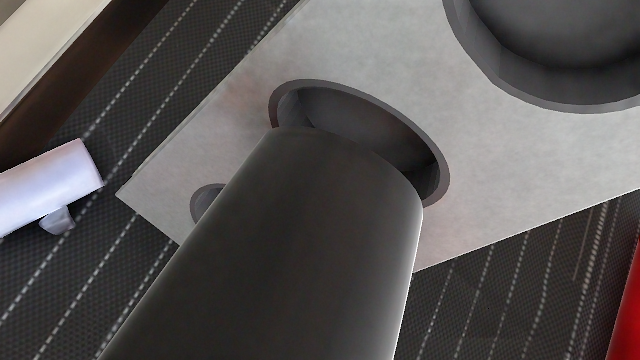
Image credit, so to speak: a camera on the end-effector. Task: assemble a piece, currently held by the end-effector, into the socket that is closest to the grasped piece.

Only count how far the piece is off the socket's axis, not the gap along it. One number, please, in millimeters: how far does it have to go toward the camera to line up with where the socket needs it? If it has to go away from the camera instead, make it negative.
+4.1 mm
